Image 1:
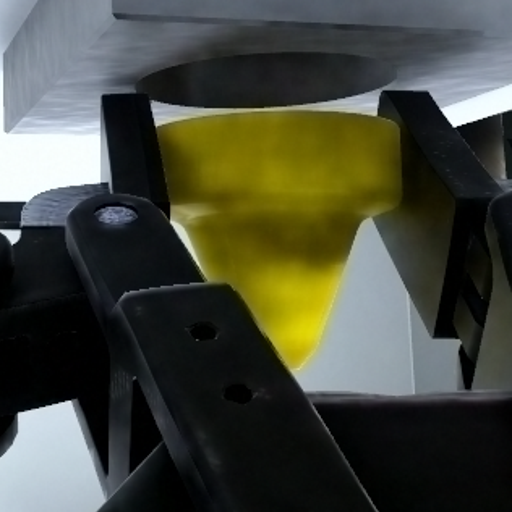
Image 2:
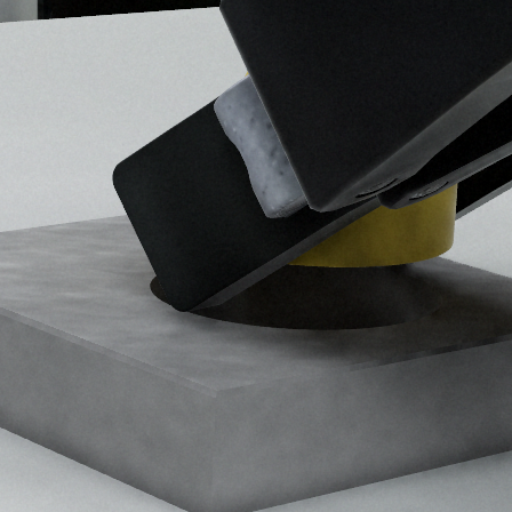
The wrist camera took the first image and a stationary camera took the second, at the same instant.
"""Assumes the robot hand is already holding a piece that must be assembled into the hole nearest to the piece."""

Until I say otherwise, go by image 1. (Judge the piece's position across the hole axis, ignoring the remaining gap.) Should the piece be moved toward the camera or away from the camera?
away from the camera
